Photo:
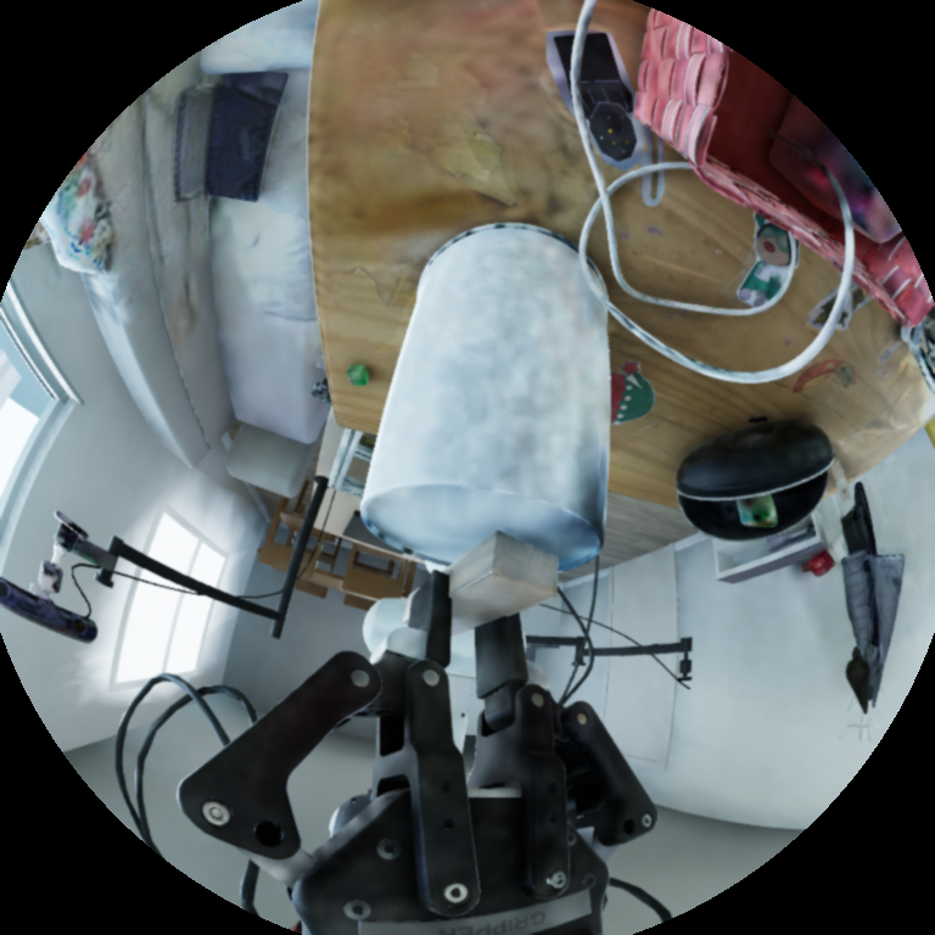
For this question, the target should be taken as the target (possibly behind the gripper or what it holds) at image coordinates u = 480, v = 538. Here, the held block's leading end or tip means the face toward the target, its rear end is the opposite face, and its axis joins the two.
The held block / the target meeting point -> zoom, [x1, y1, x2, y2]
[260, 340, 690, 770]
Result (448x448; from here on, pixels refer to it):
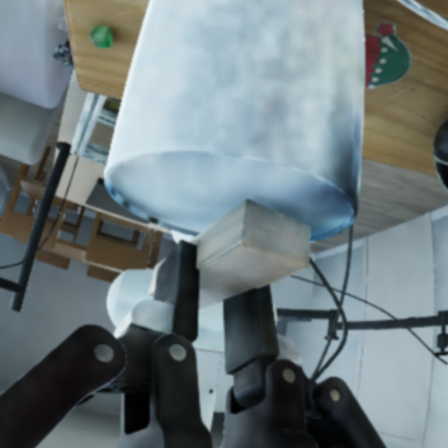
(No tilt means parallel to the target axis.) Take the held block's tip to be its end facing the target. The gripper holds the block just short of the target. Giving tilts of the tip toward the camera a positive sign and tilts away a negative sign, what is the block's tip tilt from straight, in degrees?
-12°
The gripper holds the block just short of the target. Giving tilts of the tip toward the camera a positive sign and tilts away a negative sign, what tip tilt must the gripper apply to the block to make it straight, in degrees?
+12°
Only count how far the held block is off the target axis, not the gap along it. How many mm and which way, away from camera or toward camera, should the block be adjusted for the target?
23.8 mm toward the camera.
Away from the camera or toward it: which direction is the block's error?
Away from the camera.
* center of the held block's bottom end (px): (219, 250)
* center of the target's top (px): (229, 207)
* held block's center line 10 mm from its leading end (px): (214, 274)
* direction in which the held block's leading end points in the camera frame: [0.16, -0.71, 0.68]
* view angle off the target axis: 71°
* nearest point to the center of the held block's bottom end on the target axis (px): (224, 235)
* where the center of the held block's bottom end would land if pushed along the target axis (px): (222, 227)
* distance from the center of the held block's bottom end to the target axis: 23.9 mm
